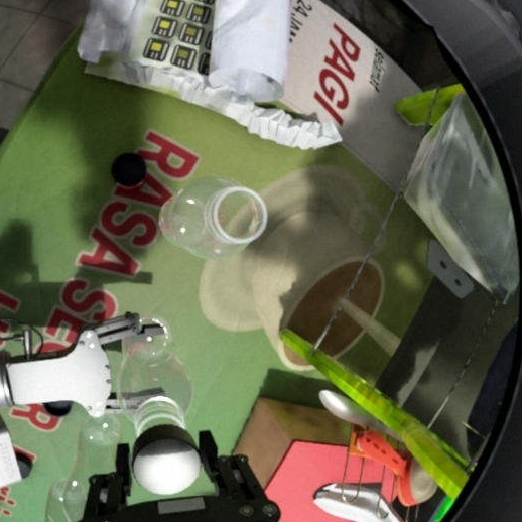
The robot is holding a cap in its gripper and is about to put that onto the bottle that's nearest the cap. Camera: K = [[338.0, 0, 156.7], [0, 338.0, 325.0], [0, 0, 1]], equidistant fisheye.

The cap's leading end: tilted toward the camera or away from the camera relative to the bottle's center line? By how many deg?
Away, 8°
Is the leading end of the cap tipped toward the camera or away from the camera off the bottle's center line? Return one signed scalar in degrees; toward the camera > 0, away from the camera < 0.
-8
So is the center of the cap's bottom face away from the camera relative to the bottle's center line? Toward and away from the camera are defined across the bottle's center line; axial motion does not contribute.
No
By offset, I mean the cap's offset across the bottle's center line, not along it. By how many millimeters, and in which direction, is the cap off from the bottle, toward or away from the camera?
1.7 mm toward the camera
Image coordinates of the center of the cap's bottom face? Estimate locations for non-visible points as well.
[164, 452]
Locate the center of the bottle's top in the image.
[161, 435]
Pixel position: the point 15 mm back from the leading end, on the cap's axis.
[166, 465]
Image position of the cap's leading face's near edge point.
[160, 424]
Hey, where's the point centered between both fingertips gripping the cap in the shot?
[164, 448]
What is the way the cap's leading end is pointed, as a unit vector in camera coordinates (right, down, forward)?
[-0.06, -0.14, 0.99]
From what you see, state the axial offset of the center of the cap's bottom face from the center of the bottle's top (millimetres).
21.4 mm
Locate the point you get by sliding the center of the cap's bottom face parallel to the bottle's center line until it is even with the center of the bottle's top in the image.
[161, 433]
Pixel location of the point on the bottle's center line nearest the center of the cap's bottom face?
[164, 455]
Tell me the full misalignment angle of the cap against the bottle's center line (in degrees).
8°
